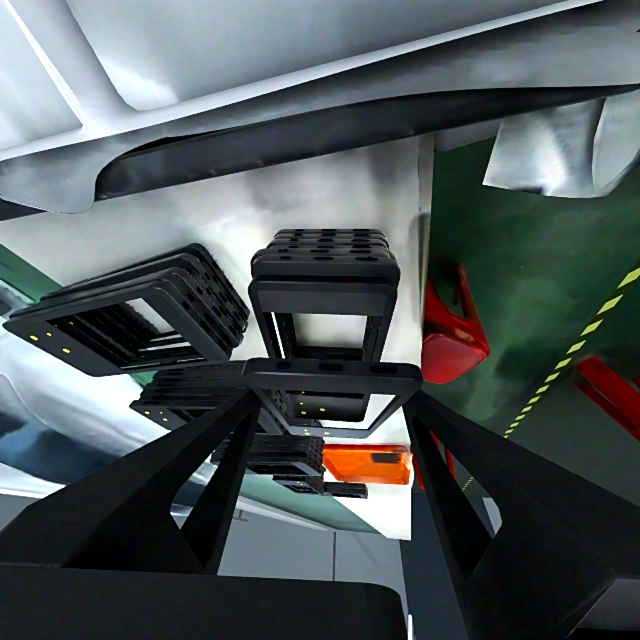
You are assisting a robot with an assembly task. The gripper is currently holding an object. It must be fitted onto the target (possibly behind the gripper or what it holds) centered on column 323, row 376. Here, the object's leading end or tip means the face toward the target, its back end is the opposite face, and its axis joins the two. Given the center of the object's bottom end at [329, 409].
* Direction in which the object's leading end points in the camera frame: [0.05, -0.81, 0.59]
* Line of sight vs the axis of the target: 58°
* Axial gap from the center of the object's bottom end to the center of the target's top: 19 mm
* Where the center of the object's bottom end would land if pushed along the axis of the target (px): [330, 385]
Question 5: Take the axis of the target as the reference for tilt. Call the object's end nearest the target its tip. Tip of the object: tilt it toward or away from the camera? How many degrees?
Away, 10°
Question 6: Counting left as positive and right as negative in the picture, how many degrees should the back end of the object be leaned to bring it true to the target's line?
2°
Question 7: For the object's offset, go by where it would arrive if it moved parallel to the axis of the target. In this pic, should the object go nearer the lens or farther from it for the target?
Nearer
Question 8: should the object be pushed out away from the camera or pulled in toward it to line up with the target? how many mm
pulled in toward the camera, 13 mm
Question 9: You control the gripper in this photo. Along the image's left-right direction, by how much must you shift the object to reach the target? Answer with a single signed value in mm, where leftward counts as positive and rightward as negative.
+6 mm
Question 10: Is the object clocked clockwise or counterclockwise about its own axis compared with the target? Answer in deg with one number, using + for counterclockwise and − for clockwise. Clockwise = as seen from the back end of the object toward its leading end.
-1
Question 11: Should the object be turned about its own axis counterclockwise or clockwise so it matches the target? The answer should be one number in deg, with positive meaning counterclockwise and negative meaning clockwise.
+1
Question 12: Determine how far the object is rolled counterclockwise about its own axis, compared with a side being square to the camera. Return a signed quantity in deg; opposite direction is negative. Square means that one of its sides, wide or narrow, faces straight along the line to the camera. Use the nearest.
0
